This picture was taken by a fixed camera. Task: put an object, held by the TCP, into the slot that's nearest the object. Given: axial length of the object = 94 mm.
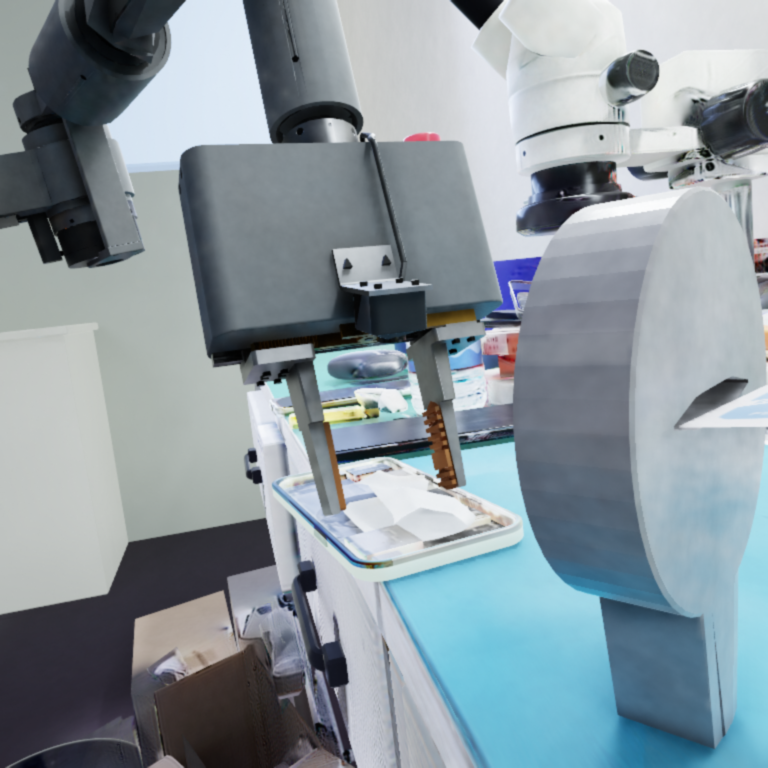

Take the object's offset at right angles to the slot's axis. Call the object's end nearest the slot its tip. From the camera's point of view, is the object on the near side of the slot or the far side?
The near side.
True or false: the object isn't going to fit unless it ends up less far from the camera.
False
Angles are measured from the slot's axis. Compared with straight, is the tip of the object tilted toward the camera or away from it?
The tip is tilted 8° away from the camera.
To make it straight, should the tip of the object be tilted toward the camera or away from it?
The tip should be tilted 8° toward the camera.
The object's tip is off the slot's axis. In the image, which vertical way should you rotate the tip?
Up
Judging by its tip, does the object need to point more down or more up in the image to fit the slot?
up
